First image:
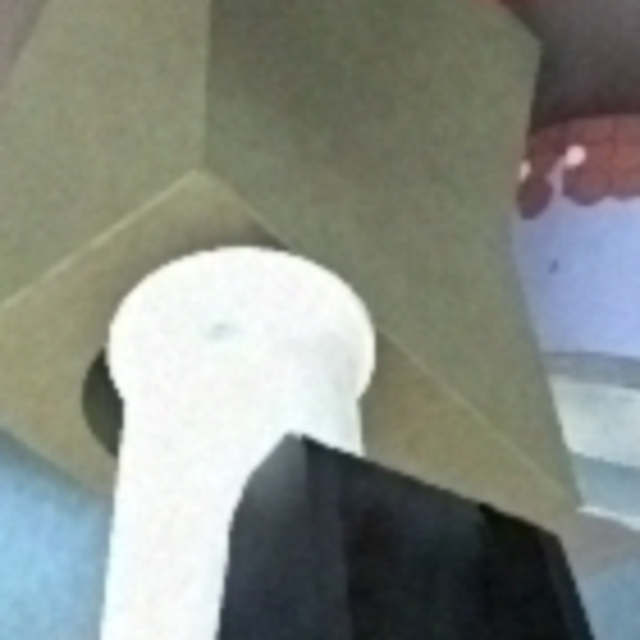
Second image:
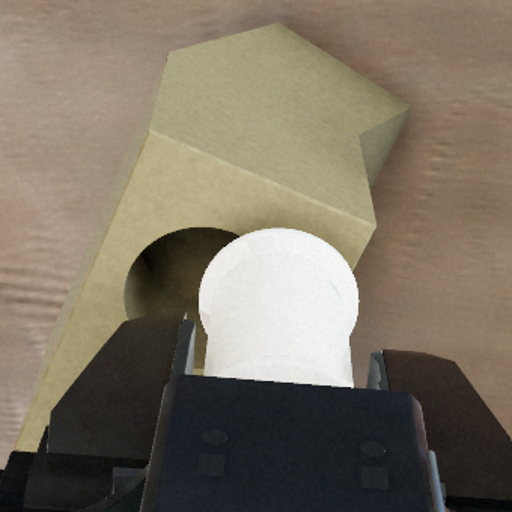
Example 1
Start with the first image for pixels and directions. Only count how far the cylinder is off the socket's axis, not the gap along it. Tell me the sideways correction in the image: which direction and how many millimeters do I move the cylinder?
Left, 4.0 mm

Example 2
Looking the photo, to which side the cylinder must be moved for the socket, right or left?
Left

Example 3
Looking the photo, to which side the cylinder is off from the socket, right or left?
Right

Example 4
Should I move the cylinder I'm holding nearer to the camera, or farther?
I should move it farther.
